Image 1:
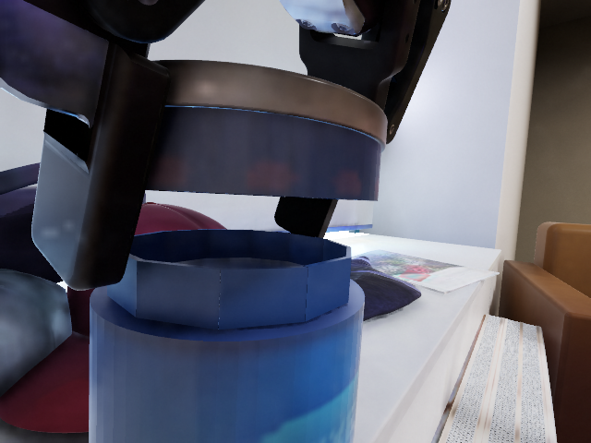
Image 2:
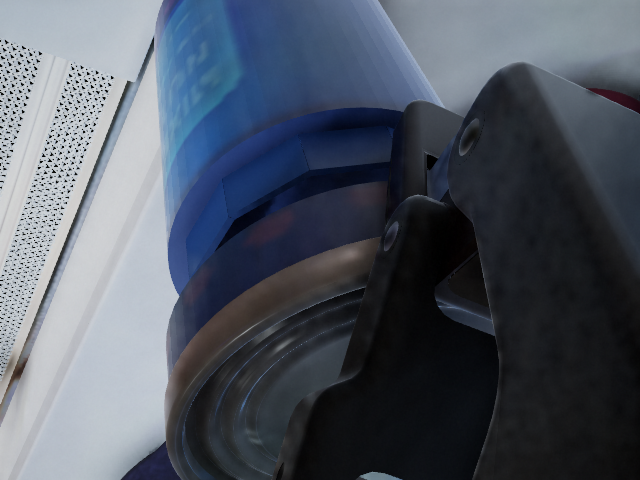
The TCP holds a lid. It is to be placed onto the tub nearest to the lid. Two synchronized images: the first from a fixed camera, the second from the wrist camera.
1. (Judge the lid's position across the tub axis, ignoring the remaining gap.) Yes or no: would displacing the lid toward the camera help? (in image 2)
No

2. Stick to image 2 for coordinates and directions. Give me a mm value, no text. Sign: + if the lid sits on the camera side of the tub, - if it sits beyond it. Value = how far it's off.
3.1
